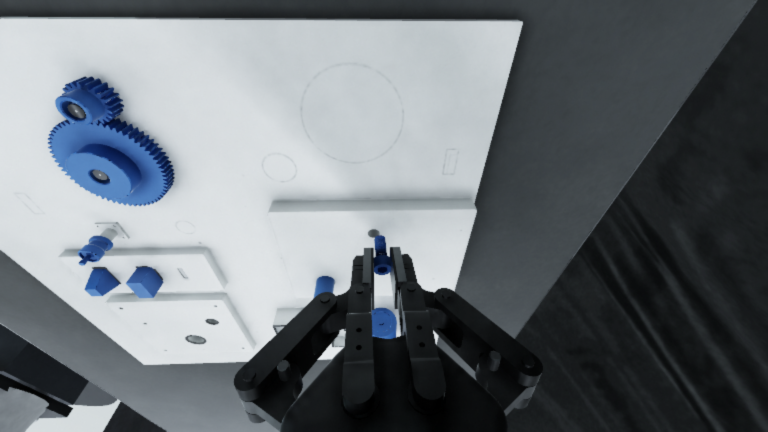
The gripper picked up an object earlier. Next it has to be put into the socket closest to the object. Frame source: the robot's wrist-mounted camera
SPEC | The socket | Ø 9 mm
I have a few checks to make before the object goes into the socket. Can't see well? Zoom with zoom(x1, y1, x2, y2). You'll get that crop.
zoom(310, 180, 410, 280)
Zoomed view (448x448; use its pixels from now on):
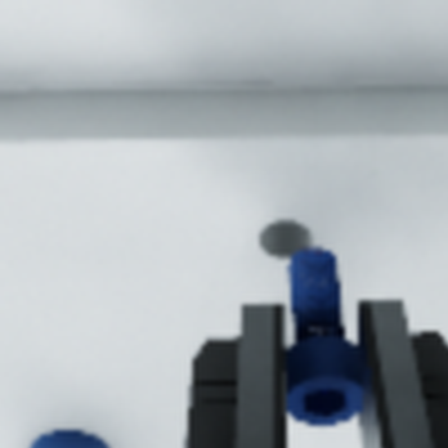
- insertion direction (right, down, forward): [-0.03, -0.66, 0.75]
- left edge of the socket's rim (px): (259, 240)
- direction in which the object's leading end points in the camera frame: [-0.08, -0.69, 0.72]

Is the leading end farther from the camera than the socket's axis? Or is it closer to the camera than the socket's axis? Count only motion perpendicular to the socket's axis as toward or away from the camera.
closer

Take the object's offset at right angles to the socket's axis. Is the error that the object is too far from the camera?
No
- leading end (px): (312, 261)
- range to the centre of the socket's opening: 22.5 cm

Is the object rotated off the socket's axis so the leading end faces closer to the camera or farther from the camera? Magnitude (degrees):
3° closer
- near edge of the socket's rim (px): (285, 221)
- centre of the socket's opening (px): (285, 240)
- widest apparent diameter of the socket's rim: 52 px
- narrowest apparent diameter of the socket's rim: 38 px
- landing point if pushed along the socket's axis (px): (311, 230)
